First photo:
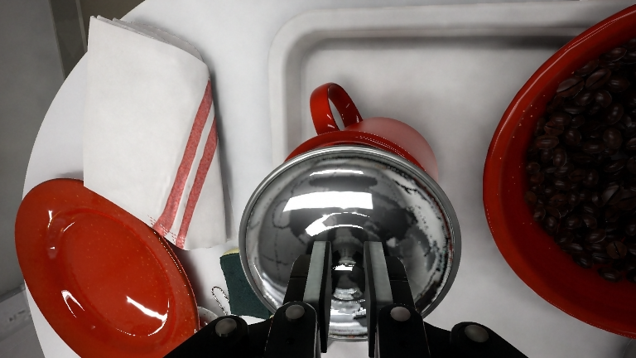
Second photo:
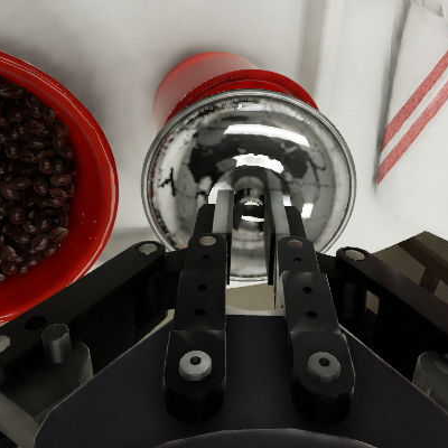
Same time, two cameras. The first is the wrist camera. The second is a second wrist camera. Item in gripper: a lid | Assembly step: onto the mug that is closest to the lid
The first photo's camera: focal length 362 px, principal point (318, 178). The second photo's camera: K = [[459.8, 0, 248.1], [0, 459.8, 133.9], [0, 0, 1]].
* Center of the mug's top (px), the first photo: (348, 216)
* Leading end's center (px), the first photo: (346, 250)
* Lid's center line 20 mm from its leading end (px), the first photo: (346, 277)
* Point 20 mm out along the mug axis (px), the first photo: (336, 233)
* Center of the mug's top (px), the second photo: (246, 159)
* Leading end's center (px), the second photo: (249, 191)
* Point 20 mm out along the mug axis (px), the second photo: (258, 176)
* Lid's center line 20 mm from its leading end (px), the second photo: (249, 214)
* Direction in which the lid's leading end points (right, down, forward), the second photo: [-0.01, -0.35, 0.94]
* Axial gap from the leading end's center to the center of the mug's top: 34 mm
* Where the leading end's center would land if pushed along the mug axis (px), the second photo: (230, 160)
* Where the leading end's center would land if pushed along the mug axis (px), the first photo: (365, 219)
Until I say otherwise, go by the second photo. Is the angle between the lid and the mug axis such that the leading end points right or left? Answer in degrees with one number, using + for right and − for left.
16
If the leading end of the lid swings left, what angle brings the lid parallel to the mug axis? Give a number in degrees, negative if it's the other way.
16
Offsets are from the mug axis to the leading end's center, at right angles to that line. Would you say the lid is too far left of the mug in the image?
Yes
